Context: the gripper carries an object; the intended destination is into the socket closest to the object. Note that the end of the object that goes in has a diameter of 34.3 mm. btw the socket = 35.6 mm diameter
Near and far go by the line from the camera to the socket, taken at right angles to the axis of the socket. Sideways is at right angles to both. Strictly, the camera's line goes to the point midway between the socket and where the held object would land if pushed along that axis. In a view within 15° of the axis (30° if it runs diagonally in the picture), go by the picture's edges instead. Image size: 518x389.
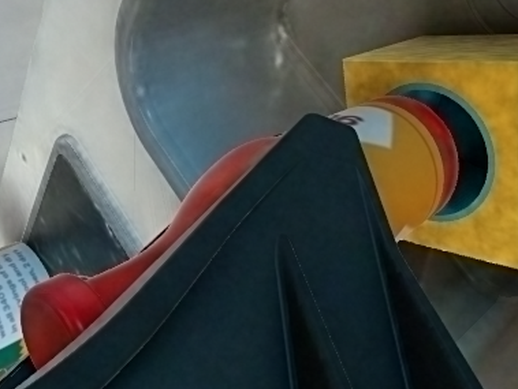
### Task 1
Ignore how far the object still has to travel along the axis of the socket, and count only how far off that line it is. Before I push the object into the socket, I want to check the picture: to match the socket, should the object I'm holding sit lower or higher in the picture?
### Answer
lower

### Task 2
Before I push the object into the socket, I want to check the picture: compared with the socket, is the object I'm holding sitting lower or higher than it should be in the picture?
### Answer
higher

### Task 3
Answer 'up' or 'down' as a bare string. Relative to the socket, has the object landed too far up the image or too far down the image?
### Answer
up

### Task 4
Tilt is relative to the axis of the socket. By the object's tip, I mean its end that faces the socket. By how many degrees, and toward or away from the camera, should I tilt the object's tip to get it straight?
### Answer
5 degrees, toward the camera.

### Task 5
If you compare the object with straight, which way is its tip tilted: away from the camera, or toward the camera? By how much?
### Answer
Away from the camera, 5 degrees

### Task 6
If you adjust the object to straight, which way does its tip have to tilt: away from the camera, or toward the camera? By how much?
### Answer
Toward the camera, 5 degrees

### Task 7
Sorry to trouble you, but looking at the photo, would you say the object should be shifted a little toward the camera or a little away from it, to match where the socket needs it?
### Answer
toward

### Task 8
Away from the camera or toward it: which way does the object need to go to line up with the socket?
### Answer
toward

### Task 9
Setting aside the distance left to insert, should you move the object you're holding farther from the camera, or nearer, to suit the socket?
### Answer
Nearer
